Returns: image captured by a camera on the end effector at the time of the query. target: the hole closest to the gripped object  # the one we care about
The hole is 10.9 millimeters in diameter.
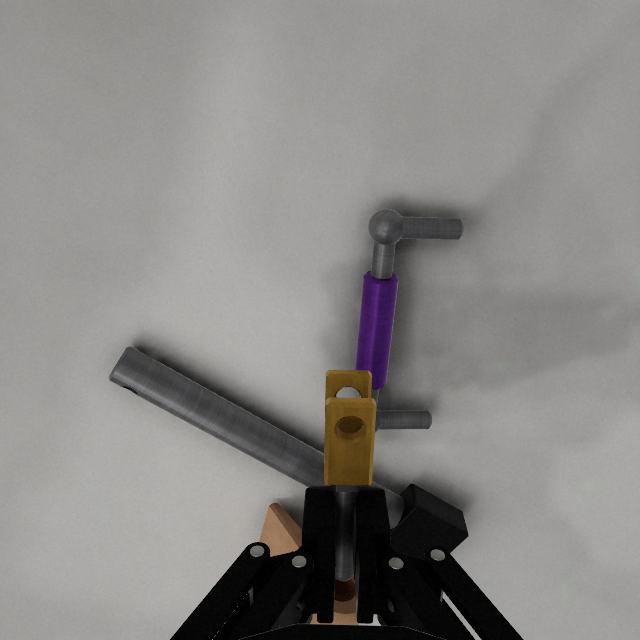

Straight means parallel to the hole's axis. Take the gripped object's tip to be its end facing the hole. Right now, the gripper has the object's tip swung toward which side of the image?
Right

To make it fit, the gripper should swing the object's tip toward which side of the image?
Left

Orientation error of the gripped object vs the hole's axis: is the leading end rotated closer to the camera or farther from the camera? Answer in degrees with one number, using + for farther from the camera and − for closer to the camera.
0

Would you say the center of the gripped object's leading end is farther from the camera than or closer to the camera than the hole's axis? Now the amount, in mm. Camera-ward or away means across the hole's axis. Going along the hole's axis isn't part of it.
Closer, 10 mm
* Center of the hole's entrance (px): (339, 586)
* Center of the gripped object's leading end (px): (342, 577)
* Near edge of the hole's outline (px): (334, 599)
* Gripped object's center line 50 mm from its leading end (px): (348, 428)
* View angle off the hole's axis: 43°
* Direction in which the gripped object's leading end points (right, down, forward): [-0.01, 0.92, 0.38]
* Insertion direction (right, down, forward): [-0.24, 0.87, 0.44]
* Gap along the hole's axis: 15 mm
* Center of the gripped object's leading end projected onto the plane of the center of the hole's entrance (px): (329, 611)
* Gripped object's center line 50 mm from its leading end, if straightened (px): (393, 442)
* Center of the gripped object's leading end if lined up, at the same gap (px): (351, 553)
